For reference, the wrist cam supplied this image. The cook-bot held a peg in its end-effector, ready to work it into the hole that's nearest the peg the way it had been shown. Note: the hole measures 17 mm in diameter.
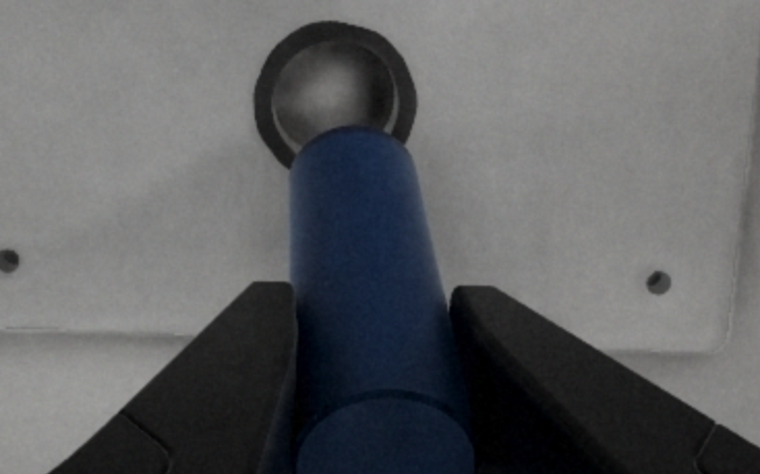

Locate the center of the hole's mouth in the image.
(335, 104)
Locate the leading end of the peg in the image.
(352, 181)
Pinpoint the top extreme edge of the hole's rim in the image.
(336, 40)
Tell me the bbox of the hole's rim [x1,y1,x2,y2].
[272, 40, 399, 167]
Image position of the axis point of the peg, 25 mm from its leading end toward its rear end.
(366, 296)
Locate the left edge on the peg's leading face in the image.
(288, 181)
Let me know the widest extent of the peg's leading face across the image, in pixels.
129
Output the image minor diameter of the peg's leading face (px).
112
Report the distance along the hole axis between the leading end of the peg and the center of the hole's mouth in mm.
Can't tell exactly when looking along the axis: roughly 3 to 19 mm. A look from the side would help.
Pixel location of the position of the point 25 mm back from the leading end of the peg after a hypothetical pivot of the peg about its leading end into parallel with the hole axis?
(364, 232)
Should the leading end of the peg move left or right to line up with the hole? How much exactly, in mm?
1.8 mm left
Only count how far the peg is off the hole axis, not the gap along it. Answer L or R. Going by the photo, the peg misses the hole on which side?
R
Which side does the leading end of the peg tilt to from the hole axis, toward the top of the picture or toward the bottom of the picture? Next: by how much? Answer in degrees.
17° up
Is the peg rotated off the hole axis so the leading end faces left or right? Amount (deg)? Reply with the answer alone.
1° left
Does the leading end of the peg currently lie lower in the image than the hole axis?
yes
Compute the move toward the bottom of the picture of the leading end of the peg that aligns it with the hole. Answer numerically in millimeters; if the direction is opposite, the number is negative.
-7.7
